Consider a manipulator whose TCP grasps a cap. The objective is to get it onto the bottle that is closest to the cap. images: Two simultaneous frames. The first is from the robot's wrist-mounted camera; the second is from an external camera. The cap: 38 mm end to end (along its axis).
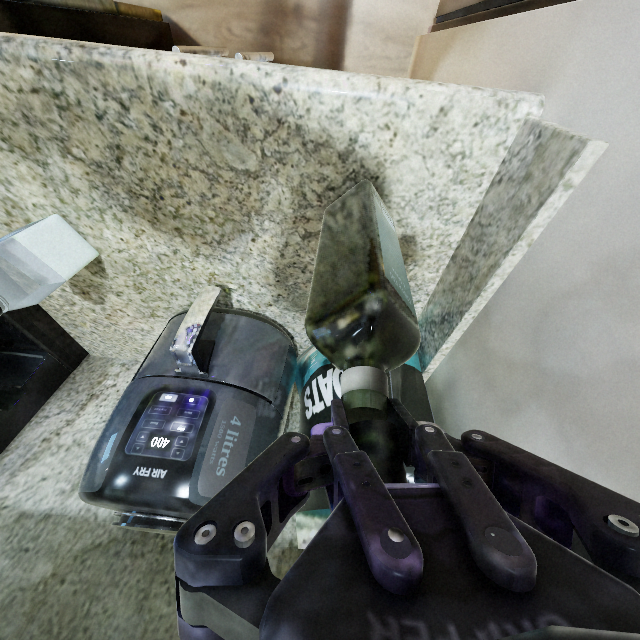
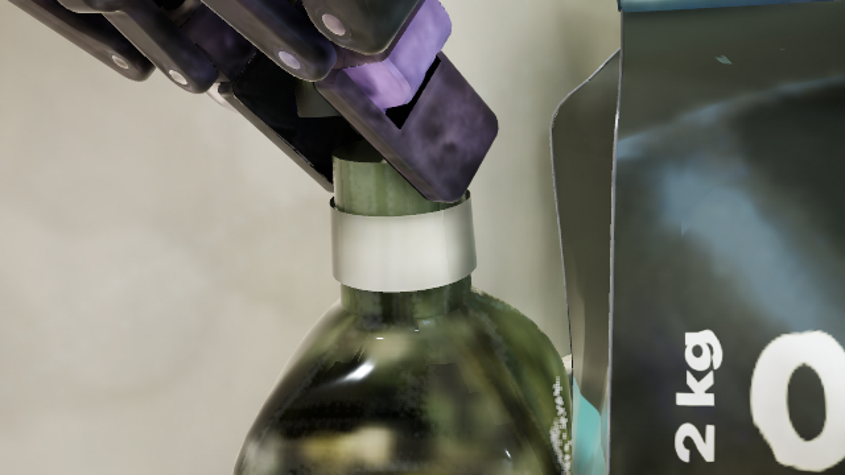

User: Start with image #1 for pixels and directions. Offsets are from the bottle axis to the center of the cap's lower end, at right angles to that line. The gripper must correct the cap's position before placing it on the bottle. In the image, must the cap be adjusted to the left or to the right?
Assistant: To the left

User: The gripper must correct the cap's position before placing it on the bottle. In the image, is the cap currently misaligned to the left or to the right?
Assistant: To the right

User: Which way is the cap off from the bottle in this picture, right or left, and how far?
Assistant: Right, 2.3 mm

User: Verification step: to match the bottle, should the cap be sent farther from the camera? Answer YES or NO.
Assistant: YES

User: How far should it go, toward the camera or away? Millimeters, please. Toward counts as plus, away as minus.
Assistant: -4.0 mm

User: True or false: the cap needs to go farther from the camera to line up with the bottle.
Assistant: True

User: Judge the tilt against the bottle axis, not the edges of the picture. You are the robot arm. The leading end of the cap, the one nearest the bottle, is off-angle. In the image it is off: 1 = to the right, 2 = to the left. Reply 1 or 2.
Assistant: 2
